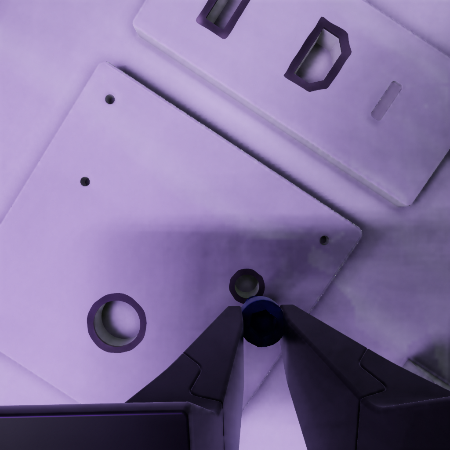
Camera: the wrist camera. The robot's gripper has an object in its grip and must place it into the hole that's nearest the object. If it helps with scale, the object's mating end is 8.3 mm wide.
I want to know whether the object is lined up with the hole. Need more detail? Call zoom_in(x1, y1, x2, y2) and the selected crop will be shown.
zoom_in(220, 260, 340, 380)
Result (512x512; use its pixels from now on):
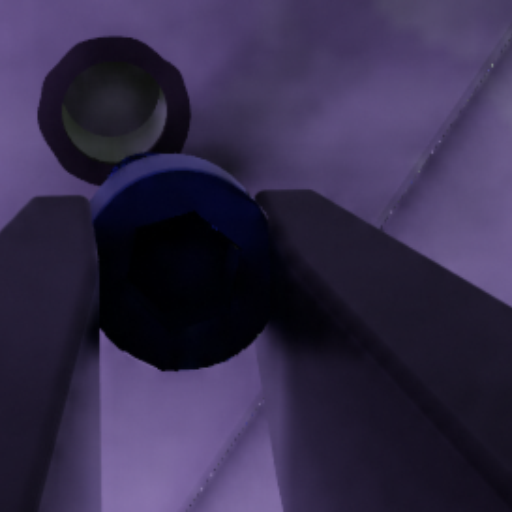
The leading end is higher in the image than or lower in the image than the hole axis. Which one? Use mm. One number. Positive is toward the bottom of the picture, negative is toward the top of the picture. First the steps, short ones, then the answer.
Leading end at [148, 201], hole at [114, 113]
Gap along the axis ≈ 1.8 mm
Pushed straight in, it lands at [147, 195]
Its miss has a component of 82.3 px toward the bottom of the picture
Scale that way ≈ 11.79 px/mm
Offset = 82.3 / 11.79 = 7.0 mm
=> 7.0
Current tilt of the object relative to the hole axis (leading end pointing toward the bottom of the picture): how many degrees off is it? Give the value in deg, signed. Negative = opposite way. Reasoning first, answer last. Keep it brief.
Leading end at [148, 201]
20 mm back along its center line: [171, 246]
If it were straight, that would be at [166, 283]
The difference has a component of 36.1 px toward the top of the picture
At about 14.15 px/mm, that's 36.1 / 14.15 = 2.6 mm
Its back end leans asin(2.6 / 20) = 7° that way, so its leading end points toward the bottom of the picture
=> 7
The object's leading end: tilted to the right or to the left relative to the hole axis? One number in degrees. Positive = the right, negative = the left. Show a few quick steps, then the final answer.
Leading end at [148, 201]
20 mm back along its center line: [171, 246]
If it were straight, that would be at [166, 283]
The difference has a component of 4.8 px to the right
At about 14.41 px/mm, that's 4.8 / 14.41 = 0.3 mm
Its back end leans asin(0.3 / 20) = 1° that way, so its leading end points to the left
=> -1
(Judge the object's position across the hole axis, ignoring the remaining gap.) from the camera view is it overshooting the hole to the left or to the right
to the right
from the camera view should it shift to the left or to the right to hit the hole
to the left
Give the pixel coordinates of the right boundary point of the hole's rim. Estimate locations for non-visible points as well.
[167, 113]
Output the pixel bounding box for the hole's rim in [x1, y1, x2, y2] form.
[61, 61, 167, 165]
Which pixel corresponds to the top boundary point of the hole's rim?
[114, 60]
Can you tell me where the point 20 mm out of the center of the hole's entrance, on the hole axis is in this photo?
[125, 177]
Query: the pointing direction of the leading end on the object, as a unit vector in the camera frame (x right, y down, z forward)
[0.01, 0.07, 1.00]
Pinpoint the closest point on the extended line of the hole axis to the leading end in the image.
[115, 117]
